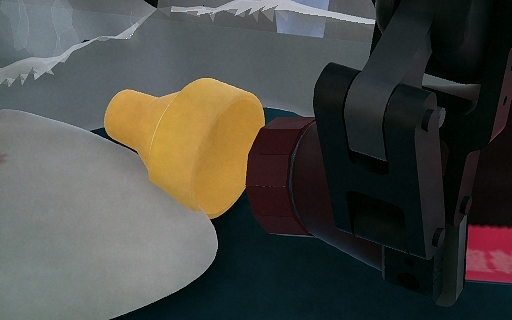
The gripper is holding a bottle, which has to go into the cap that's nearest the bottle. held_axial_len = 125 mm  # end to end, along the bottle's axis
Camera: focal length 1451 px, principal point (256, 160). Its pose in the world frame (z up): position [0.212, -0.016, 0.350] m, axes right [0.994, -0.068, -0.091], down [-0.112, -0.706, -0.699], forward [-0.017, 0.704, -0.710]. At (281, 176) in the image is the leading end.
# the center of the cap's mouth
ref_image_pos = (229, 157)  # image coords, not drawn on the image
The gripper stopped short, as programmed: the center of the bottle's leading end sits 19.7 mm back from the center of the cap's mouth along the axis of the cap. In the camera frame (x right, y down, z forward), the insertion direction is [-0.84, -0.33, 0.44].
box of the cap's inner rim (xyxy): [194, 99, 262, 214]
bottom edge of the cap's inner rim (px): (206, 213)
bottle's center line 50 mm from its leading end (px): (420, 181)
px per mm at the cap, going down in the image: 3.1
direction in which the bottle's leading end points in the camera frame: [-0.80, -0.02, 0.60]
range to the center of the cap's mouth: 46.1 cm
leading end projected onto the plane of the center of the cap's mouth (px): (229, 155)

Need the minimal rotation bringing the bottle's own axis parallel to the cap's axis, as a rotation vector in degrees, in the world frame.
[12, 16, -5]

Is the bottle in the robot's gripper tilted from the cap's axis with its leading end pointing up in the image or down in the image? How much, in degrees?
down, 16°

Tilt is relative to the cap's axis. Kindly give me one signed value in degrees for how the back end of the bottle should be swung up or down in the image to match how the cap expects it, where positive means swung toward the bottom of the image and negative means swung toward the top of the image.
+16°

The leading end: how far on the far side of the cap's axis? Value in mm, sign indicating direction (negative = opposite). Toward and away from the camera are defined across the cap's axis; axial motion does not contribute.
0

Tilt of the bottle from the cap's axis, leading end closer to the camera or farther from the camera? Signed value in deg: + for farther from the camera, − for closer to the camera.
13

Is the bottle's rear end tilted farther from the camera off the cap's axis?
no

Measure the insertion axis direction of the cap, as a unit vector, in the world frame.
[-0.80, 0.60, 0.00]

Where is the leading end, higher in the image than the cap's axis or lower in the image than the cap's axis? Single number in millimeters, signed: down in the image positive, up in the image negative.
0

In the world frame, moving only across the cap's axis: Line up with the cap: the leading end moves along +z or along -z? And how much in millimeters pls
-z, 1 mm

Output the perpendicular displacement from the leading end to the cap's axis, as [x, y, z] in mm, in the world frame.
[0.0, -0.1, -0.6]
